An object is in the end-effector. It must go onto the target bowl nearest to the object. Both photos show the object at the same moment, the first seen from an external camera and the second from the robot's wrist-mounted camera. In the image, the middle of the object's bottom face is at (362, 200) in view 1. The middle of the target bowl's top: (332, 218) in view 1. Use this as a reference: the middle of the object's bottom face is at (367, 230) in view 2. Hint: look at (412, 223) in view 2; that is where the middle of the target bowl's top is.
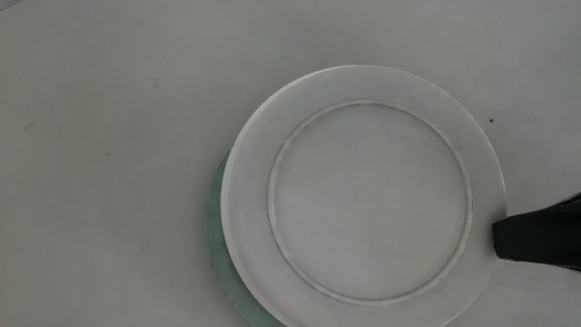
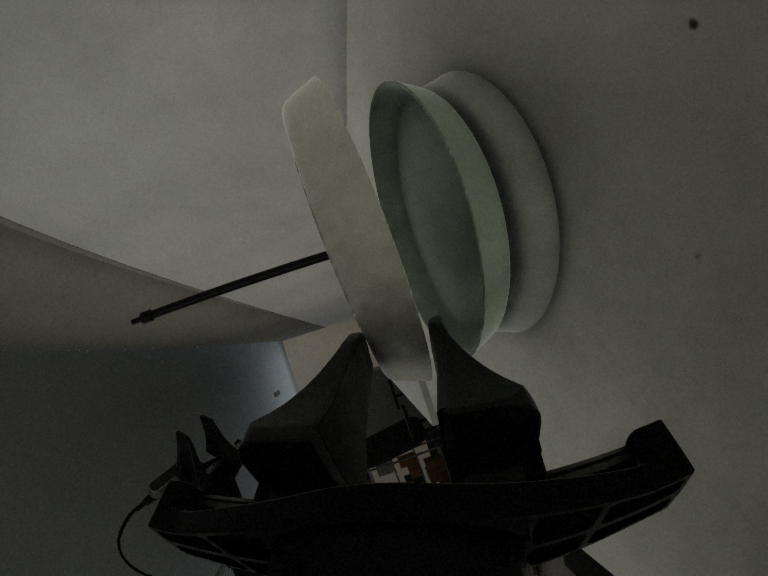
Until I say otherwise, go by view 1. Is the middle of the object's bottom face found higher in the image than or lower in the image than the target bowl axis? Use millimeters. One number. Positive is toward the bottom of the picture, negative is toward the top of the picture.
-9.0
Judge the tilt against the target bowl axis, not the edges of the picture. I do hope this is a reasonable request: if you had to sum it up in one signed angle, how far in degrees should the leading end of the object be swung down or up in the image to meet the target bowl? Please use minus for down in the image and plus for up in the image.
-5°
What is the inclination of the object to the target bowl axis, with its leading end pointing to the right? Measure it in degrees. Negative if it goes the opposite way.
1
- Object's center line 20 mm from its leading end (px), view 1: (369, 198)
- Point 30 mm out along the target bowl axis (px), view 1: (340, 214)
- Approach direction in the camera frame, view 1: [-0.05, 0.23, 0.97]
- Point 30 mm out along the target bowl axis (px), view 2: (368, 236)
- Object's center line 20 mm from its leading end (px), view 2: (335, 242)
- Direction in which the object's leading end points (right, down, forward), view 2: [0.93, -0.37, 0.06]
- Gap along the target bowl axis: 31.4 mm
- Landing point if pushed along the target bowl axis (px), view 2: (417, 216)
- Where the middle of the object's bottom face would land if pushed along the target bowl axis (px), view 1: (352, 206)
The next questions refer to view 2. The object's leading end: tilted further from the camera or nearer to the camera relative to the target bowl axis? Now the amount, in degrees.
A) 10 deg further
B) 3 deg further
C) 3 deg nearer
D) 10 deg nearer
C
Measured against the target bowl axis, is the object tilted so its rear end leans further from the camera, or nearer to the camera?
Further
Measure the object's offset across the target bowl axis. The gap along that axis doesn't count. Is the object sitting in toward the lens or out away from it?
in
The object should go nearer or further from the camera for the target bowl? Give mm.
Further, 16.9 mm.
